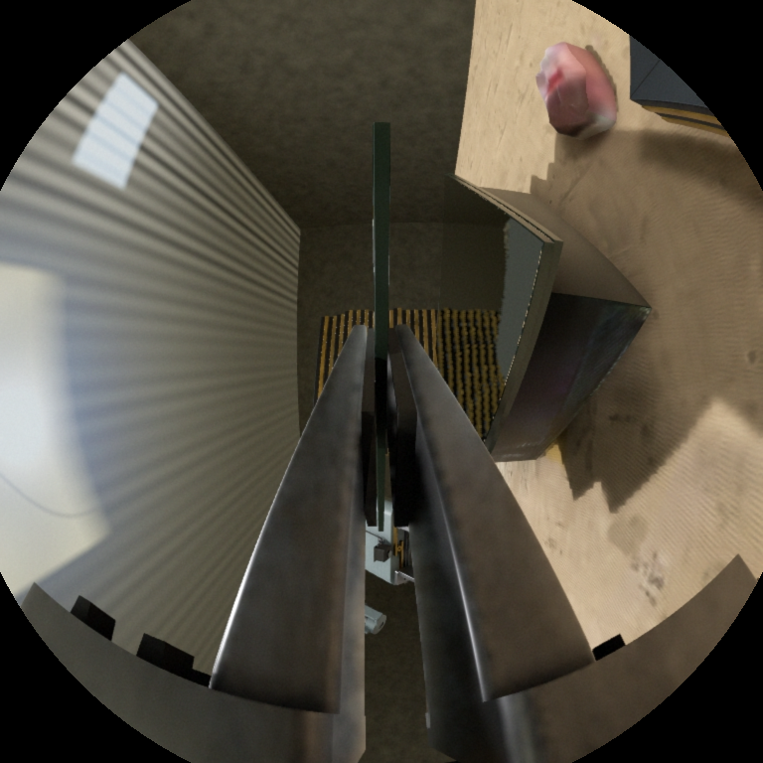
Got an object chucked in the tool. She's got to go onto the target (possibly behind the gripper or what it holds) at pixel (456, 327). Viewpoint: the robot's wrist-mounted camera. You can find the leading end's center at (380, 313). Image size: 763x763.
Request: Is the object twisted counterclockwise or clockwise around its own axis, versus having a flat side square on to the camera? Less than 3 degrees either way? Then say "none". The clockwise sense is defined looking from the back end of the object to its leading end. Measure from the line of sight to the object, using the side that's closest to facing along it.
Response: clockwise
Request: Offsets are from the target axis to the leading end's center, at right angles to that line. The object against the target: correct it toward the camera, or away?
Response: away
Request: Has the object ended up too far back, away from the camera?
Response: No
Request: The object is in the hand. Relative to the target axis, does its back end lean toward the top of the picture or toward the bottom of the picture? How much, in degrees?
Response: 0 degrees
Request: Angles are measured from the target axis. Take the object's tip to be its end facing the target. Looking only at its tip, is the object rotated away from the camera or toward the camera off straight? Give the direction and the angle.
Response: Away from the camera, 5°
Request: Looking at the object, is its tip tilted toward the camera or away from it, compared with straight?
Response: away
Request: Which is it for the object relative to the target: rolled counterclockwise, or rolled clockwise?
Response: counterclockwise
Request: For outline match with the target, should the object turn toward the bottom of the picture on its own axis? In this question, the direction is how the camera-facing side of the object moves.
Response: yes
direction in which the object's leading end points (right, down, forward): [1.00, -0.02, 0.02]
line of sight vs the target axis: 79 degrees
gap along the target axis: 43.2 mm
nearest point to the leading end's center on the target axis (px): (383, 327)
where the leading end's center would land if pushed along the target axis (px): (464, 314)
